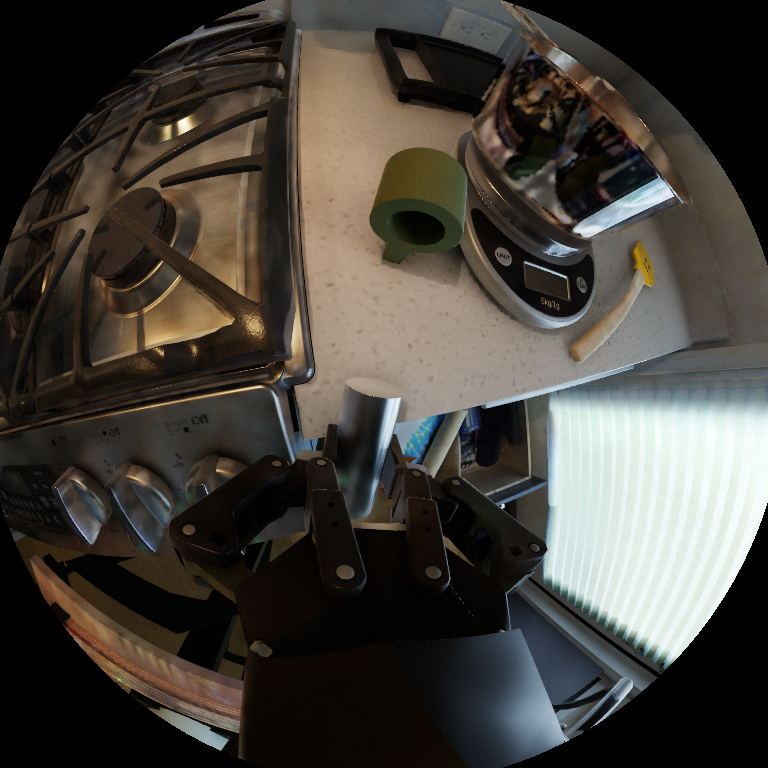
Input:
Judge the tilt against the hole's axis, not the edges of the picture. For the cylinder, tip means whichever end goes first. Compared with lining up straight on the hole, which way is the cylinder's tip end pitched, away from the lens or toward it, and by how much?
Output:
Toward the lens, 19°
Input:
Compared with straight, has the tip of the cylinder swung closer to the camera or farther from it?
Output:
closer
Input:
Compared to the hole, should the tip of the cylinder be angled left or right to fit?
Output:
Left.
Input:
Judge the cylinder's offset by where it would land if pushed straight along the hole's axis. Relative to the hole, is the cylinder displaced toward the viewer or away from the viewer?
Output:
Away from the viewer
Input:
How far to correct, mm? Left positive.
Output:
-5.2 mm
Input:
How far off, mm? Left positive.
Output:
5.2 mm
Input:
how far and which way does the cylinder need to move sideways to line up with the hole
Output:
5.2 mm right
